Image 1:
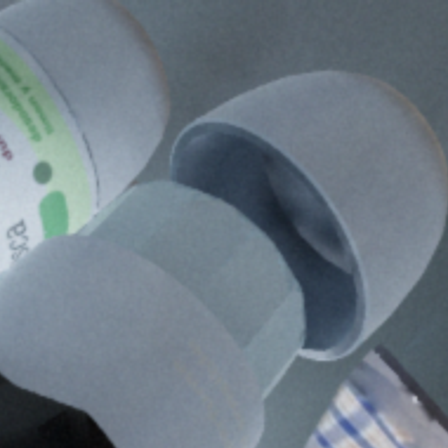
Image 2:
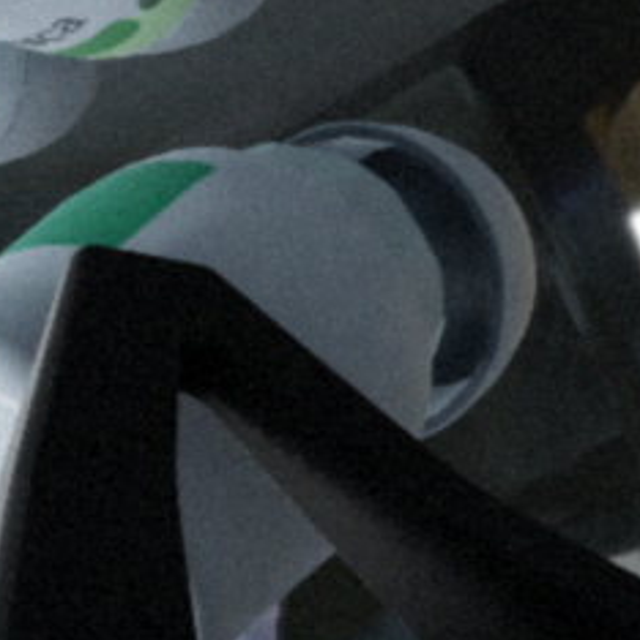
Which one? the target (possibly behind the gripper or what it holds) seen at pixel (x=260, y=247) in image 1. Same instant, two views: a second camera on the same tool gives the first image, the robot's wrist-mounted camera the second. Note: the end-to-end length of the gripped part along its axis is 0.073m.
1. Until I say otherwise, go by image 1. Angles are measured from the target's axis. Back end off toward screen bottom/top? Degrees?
Toward screen bottom, 10°

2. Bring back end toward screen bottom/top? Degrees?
Toward screen top, 10°

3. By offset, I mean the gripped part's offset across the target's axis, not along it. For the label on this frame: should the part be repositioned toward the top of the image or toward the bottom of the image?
Bottom

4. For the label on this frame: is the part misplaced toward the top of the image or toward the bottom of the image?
Top

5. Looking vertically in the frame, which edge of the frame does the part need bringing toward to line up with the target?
The bottom edge

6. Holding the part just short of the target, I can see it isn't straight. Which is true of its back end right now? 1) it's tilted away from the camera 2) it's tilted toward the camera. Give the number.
2

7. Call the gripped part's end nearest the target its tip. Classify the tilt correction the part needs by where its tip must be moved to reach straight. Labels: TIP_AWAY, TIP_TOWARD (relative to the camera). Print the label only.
TIP_TOWARD

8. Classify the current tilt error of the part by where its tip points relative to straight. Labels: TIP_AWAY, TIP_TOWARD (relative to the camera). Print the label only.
TIP_AWAY

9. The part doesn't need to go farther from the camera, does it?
No, it doesn't.

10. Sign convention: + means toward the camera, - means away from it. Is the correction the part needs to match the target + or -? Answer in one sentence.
The correction is +.
